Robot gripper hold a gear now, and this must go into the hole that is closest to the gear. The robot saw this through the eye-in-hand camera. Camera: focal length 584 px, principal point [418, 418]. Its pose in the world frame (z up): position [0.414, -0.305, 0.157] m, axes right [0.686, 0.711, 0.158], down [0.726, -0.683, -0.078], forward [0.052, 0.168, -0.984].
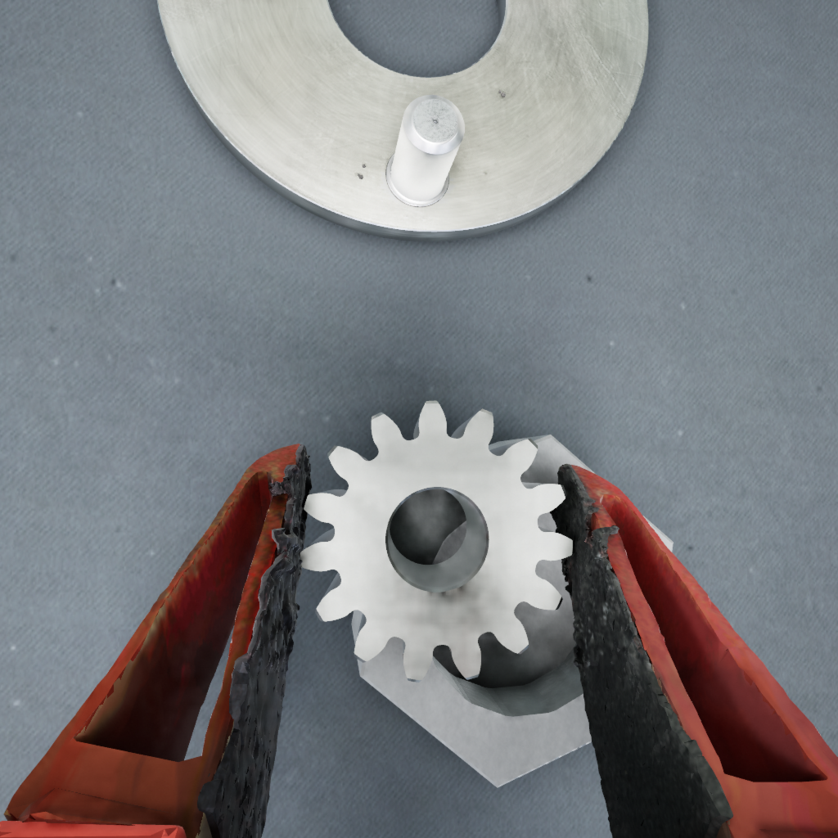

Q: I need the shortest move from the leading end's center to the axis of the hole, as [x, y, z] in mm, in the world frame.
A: [27.1, 3.2, 0.0]

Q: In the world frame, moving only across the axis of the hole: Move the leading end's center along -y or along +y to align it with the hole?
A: +y

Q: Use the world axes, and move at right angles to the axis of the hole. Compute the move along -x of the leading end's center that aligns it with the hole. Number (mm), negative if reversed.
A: -27

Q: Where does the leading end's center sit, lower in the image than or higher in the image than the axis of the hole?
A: Higher

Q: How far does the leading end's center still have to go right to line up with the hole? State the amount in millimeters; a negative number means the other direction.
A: 21

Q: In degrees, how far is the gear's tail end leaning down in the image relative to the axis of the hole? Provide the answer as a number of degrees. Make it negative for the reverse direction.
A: -1

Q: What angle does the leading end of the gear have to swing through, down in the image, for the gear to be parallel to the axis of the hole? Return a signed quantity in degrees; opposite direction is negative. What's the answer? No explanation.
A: -1

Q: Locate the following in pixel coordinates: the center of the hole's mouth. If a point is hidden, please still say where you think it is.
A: [525, 606]

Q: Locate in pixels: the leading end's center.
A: [428, 525]

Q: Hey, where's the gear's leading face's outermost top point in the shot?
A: [427, 416]

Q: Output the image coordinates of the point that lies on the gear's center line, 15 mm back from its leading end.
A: [433, 532]

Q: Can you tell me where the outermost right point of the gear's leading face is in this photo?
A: [536, 524]

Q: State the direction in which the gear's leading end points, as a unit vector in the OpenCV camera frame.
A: [-0.04, 0.10, 0.99]

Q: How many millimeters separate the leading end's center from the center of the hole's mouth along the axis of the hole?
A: 4 mm

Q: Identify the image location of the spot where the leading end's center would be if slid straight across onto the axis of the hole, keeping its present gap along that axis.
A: [533, 611]

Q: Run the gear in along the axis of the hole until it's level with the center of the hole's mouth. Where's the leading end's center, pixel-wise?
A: [424, 523]

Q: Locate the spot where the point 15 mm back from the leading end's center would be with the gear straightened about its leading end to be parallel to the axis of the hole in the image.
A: [443, 534]
